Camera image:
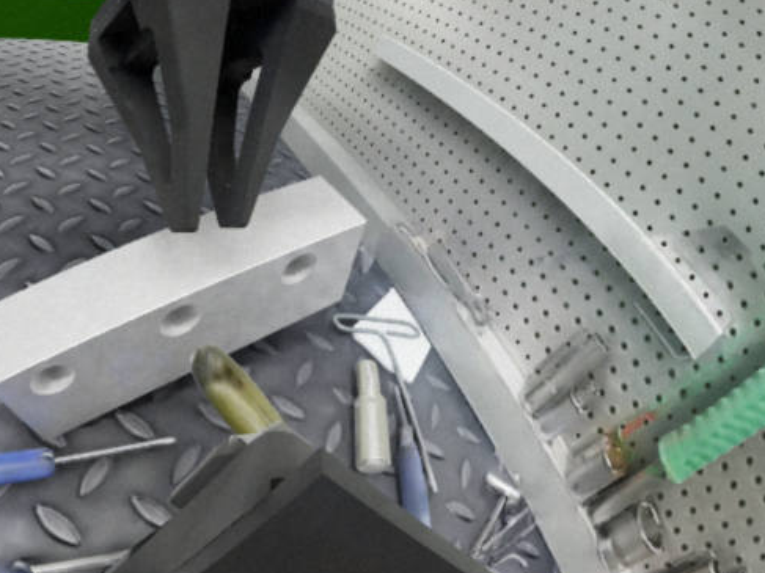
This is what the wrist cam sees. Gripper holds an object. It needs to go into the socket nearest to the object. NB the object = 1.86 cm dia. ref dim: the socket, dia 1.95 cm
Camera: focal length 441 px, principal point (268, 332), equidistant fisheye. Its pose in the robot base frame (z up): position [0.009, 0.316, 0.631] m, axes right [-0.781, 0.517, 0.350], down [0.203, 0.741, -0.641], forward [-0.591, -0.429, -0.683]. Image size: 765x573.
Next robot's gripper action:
Tilt the object's back end 7° to the left and 3° toward the viewer, pivoting on its leading end. Move the object 4.7 mm toward the viewer. Then push it straight in.
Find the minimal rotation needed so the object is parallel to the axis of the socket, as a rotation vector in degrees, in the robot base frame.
[-1, 0, -8]
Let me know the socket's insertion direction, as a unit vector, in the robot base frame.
[0.00, -1.00, 0.00]
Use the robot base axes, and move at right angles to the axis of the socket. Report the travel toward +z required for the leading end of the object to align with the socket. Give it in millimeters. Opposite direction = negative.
4.0
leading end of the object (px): (199, 352)
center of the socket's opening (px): (181, 320)
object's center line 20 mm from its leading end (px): (229, 389)
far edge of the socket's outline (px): (187, 331)
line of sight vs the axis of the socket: 57°
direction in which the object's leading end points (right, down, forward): [-0.63, -0.69, 0.36]
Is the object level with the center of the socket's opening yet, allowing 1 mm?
no
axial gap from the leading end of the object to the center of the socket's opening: 15.0 mm
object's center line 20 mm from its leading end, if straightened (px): (223, 391)
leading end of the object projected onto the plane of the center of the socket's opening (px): (184, 325)
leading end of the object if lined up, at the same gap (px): (197, 348)
